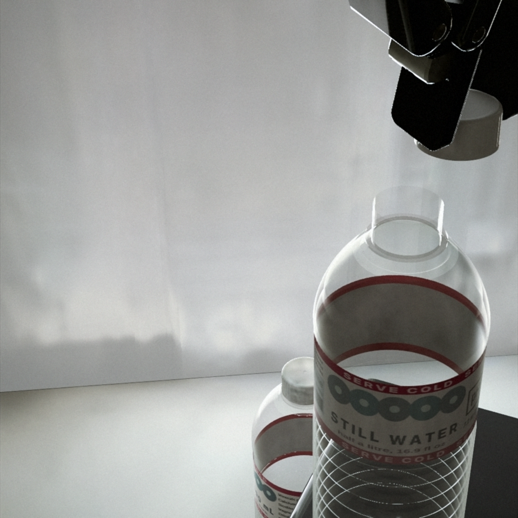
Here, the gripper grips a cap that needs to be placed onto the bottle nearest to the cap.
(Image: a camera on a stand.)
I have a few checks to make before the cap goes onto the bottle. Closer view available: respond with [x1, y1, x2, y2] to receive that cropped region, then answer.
[288, 70, 518, 300]
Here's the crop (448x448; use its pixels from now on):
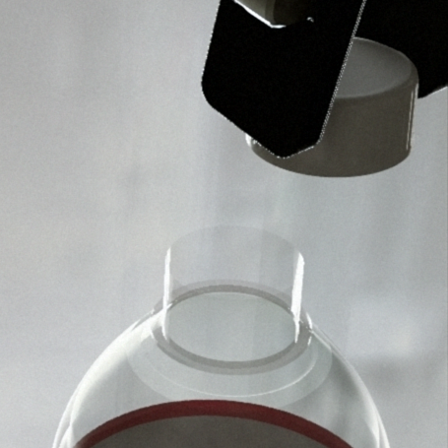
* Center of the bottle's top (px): [230, 321]
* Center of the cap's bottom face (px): [329, 137]
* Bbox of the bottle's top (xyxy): [150, 276, 312, 369]
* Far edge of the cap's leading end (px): [331, 101]
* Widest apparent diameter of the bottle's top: 163 px
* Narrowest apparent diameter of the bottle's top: 92 px
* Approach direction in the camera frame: [0.03, 0.80, 0.60]
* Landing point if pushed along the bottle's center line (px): [310, 318]
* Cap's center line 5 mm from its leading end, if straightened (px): [332, 111]
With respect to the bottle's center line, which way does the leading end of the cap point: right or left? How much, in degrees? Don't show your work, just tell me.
1.4 degrees right
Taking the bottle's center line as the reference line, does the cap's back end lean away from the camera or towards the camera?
Away
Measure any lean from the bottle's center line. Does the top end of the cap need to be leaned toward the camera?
Yes
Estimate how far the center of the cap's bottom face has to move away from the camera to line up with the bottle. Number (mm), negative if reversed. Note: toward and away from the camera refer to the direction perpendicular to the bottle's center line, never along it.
-3.1
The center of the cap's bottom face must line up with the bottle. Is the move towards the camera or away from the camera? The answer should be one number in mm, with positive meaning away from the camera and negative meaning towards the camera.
-3.1
